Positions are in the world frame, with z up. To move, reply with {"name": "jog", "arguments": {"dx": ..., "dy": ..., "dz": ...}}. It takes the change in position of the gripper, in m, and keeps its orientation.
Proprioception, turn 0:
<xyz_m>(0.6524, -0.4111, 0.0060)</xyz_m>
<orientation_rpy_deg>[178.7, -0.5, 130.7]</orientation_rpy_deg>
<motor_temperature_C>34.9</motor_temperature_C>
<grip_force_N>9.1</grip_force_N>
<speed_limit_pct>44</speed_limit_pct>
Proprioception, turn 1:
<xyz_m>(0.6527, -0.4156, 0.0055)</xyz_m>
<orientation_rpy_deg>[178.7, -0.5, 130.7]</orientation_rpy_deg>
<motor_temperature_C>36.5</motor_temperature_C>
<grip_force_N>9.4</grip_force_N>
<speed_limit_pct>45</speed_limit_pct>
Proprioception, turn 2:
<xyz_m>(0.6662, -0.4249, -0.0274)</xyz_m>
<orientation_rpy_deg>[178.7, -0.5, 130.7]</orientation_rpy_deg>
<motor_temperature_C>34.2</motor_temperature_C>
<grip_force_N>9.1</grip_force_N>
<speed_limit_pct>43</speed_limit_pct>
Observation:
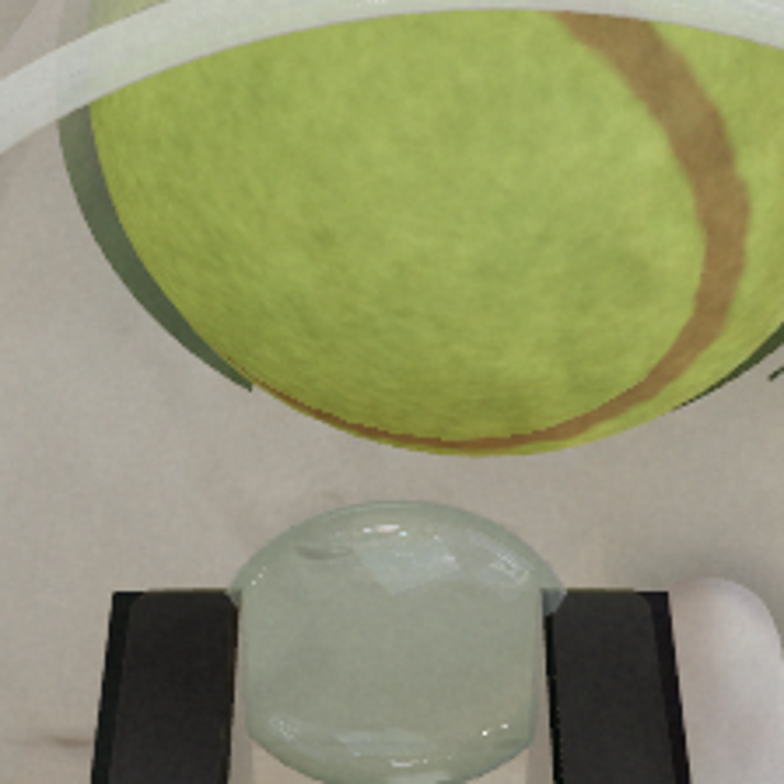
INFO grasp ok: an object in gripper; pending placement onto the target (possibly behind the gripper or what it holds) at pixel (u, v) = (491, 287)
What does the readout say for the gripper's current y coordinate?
-0.4249 m
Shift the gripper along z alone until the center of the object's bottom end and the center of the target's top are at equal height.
{"name": "jog", "arguments": {"dx": 0.0000, "dy": 0.0000, "dz": -0.0404}}
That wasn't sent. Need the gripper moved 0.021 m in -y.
{"name": "jog", "arguments": {"dx": 0.0000, "dy": -0.0210, "dz": 0.0000}}
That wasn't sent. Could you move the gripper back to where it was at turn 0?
{"name": "jog", "arguments": {"dx": -0.0138, "dy": 0.0138, "dz": 0.0334}}
